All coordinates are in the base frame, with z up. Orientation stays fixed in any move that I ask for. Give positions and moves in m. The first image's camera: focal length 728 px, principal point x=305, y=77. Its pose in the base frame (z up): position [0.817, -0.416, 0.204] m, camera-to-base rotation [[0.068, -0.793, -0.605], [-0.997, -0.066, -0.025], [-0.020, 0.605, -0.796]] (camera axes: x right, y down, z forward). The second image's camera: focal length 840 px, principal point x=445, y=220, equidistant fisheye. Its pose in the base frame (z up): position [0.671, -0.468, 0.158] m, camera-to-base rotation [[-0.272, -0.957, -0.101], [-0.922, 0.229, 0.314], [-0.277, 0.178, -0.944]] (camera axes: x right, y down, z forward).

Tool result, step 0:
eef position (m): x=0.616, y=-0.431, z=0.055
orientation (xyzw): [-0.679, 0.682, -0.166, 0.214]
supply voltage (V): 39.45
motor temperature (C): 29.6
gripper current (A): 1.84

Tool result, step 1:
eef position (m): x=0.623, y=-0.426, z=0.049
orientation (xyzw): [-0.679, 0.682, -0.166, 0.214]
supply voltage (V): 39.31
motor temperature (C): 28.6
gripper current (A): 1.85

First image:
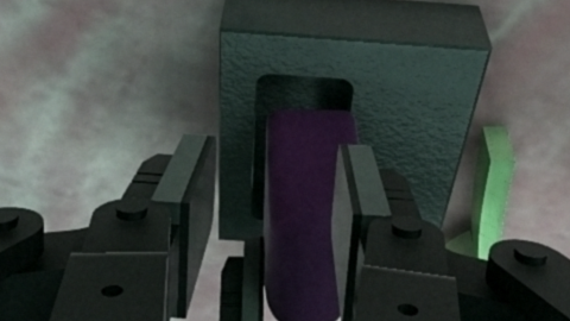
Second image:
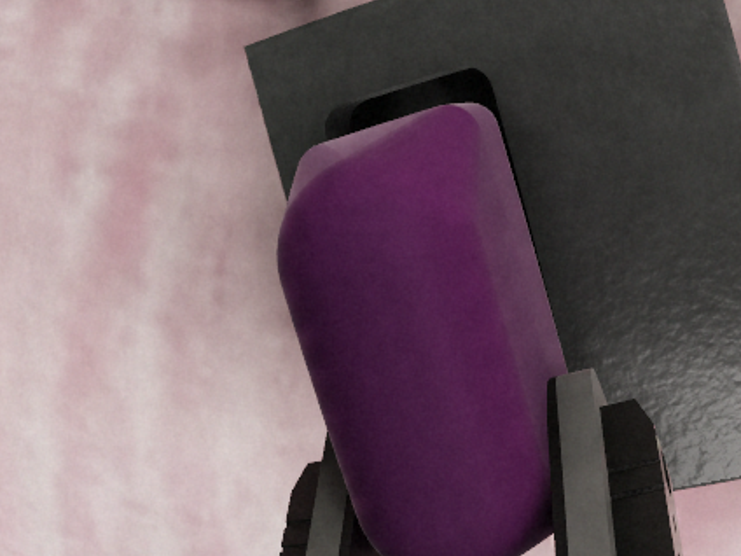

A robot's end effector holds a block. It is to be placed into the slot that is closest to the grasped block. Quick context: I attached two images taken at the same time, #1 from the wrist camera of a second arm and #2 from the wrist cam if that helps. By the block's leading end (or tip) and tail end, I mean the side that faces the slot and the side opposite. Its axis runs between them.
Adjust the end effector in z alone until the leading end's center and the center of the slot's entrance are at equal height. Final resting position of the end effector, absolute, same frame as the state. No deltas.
x=0.623, y=-0.426, z=0.041

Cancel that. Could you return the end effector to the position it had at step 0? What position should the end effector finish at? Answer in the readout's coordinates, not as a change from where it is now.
x=0.616, y=-0.431, z=0.055
